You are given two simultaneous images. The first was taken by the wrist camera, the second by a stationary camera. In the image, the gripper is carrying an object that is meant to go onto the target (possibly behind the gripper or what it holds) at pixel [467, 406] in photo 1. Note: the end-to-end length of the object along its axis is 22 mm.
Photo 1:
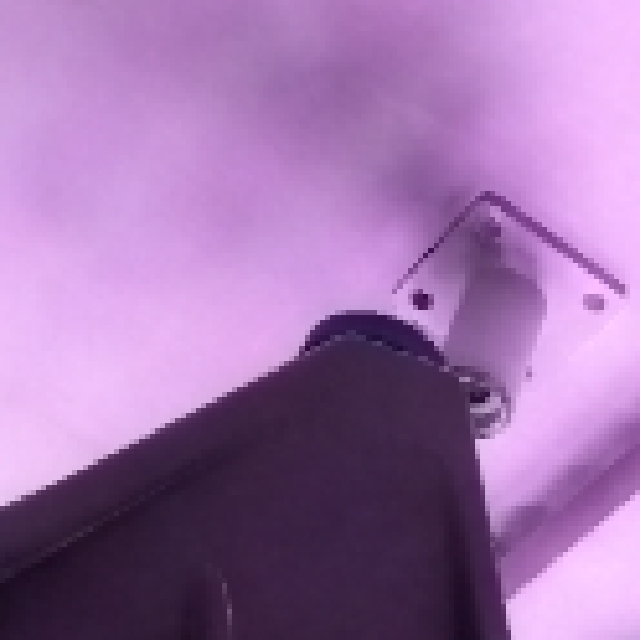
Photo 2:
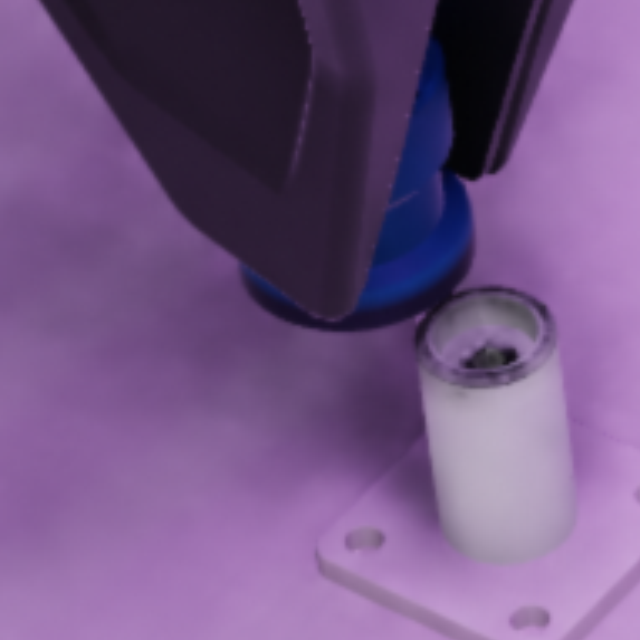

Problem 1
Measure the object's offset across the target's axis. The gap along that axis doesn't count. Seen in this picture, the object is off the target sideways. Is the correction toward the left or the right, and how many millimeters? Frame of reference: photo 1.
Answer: Toward the right, 9 mm
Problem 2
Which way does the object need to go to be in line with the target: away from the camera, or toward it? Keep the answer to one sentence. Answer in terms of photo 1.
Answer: It needs to go away from the camera.
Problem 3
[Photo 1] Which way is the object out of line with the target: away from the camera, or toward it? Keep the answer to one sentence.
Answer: It is out of line toward the camera.
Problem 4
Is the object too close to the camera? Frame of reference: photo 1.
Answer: Yes.
